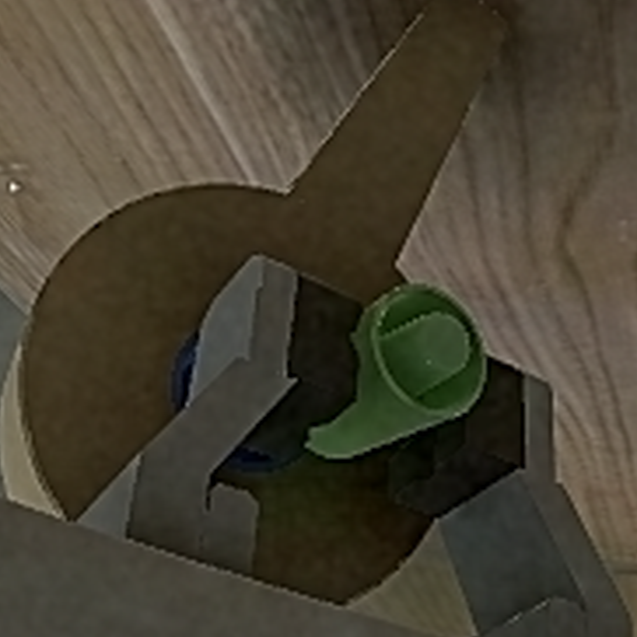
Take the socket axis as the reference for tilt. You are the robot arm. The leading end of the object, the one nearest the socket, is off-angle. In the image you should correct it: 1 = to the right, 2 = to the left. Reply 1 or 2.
1
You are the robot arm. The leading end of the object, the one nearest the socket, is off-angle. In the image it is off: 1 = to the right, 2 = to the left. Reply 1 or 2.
2
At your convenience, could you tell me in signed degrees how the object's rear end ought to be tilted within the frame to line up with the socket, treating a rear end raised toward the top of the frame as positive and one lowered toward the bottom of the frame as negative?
-2°
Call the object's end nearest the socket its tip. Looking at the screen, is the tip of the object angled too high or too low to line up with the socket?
Too low
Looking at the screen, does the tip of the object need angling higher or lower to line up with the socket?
Higher
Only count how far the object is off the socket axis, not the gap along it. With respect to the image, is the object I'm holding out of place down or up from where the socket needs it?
down
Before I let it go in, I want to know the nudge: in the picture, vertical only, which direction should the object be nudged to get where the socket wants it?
Up
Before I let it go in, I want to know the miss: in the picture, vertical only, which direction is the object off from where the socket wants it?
Down
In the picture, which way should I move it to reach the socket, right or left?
left
